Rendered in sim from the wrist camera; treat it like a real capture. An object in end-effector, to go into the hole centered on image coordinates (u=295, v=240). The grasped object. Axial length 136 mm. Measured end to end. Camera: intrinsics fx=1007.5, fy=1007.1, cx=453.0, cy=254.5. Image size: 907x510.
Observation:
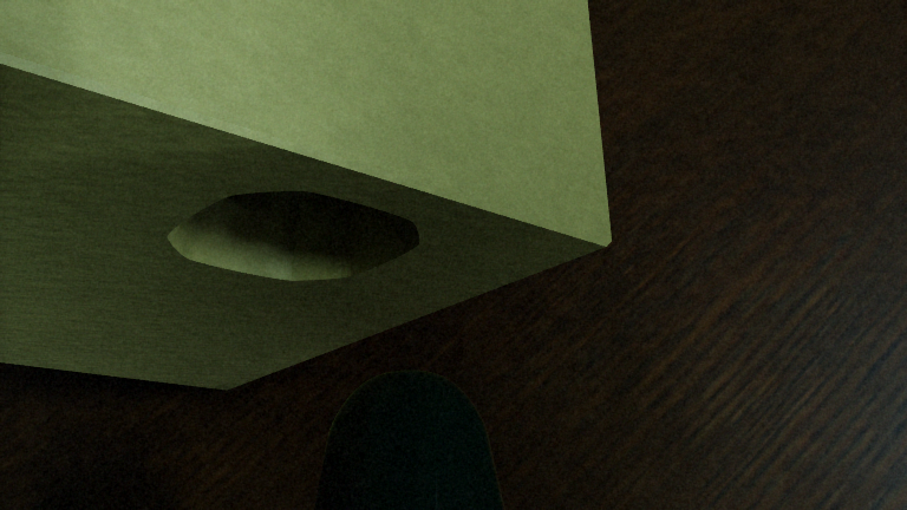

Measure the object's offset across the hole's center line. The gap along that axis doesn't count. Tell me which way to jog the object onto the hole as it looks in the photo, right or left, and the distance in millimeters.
Left, 10.4 millimeters

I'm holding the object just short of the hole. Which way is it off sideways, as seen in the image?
Right.

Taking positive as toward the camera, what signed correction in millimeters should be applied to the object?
+11.1 mm

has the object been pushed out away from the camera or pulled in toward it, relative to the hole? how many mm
pushed out away from the camera, 11.1 mm
